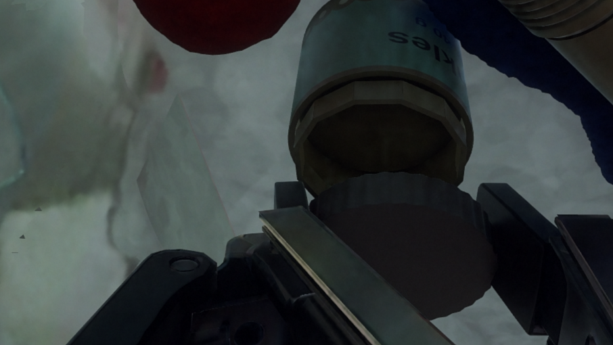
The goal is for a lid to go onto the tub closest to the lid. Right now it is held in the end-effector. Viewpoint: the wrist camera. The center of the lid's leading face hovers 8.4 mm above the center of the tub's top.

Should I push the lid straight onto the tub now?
No. Shift the lid 4 mm left and 18 mm closer to the camera. Then guide it straight on.
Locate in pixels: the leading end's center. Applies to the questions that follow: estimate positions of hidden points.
(392, 238)
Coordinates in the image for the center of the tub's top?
(377, 165)
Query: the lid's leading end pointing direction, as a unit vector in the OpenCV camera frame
[0.15, -0.69, 0.71]
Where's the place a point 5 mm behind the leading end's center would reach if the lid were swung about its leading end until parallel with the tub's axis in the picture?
(392, 253)
